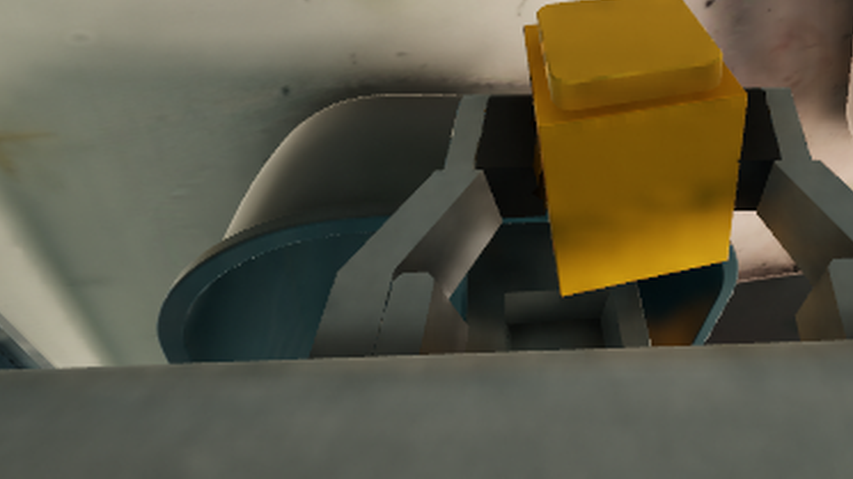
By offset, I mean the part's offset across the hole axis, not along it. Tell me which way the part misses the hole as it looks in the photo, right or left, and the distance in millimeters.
Right, 4 millimeters
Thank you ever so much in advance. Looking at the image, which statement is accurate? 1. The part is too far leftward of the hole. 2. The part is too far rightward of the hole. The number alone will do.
2
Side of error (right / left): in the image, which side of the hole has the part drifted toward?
Right
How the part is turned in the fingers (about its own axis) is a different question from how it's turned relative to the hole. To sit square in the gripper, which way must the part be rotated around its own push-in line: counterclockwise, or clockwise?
It must be rotated clockwise, by 12 degrees.
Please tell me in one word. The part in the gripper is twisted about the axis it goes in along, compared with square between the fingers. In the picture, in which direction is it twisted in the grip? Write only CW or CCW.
CCW
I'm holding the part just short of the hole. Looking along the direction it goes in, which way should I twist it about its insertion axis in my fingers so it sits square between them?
Clockwise
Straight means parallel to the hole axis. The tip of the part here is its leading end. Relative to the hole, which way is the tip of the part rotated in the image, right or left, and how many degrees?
Right, 15 degrees
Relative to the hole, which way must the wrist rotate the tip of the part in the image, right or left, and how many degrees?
Left, 15 degrees
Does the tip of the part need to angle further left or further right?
Further left
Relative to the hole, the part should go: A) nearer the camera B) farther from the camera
B
